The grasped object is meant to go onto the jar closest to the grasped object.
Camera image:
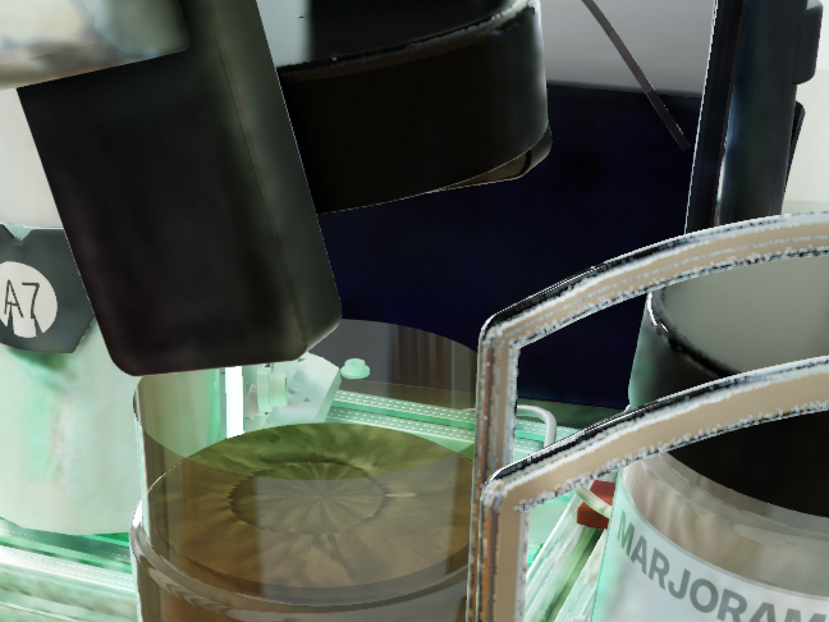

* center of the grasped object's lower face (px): (318, 148)
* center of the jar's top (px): (321, 496)
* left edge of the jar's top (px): (153, 499)
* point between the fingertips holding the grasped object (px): (363, 270)
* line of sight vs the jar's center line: 61.3°
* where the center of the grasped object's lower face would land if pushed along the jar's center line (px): (325, 496)
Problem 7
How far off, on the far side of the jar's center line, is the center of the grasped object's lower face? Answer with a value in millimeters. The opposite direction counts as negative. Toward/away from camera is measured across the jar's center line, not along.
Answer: 0
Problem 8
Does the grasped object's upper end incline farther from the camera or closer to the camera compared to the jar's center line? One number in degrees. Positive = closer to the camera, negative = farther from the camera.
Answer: -1.7
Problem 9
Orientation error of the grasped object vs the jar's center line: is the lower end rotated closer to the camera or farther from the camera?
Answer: closer
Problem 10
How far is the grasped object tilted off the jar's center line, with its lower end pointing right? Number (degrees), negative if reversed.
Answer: 6.3
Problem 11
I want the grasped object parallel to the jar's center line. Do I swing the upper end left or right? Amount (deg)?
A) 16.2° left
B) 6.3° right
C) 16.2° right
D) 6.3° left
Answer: B
